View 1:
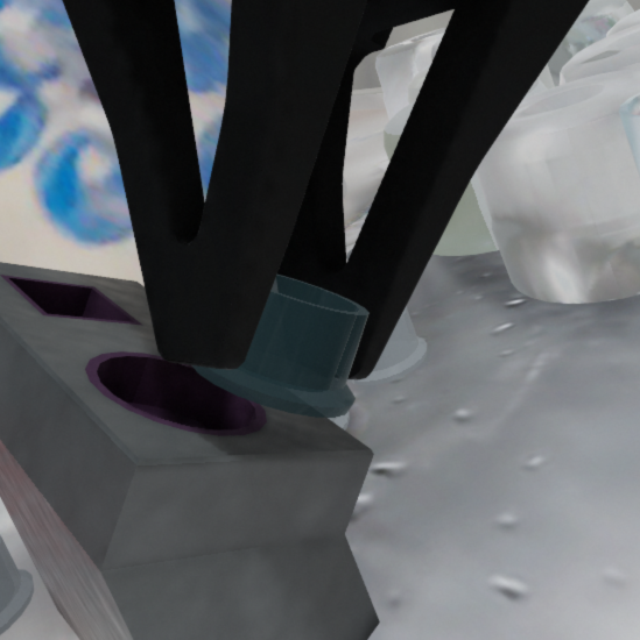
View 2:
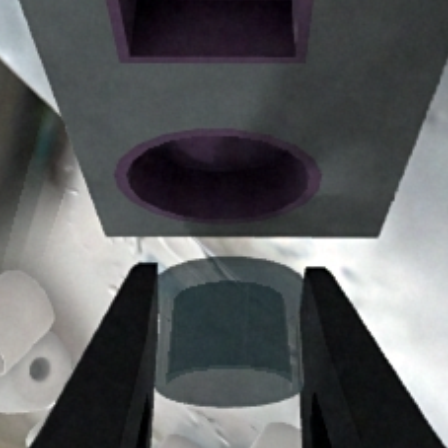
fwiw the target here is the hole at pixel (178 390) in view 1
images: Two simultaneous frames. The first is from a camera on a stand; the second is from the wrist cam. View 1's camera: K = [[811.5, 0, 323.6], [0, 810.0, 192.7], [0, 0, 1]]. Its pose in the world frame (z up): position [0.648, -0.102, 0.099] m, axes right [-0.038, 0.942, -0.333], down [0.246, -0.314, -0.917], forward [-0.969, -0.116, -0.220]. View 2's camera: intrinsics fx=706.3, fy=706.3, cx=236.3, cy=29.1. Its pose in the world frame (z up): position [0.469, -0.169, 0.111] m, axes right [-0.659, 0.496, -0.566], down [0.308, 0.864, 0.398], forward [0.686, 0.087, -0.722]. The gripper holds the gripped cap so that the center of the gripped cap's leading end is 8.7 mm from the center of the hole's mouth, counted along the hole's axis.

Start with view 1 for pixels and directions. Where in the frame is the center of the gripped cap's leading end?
(270, 382)
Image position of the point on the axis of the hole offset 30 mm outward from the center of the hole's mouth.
(245, 197)
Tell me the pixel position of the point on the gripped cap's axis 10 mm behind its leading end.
(293, 311)
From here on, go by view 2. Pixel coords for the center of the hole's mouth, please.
(218, 181)
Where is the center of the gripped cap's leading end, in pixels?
(229, 288)
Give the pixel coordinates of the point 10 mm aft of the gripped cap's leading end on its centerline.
(229, 363)
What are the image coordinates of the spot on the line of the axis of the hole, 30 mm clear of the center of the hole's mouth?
(212, 440)
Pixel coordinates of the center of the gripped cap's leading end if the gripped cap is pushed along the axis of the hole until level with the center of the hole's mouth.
(229, 230)
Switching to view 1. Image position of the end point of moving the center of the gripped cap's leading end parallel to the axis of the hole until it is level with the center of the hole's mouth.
(248, 443)
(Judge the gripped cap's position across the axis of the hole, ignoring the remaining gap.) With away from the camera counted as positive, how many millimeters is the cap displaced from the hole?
-11 mm
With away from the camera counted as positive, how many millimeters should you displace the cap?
11 mm
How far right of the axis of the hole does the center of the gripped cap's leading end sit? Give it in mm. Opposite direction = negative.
+12
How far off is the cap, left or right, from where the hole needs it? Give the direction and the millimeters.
12 mm right
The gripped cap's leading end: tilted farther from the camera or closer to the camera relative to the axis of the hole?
closer
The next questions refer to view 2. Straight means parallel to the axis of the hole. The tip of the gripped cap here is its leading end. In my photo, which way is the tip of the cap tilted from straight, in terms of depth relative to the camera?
Away from the camera
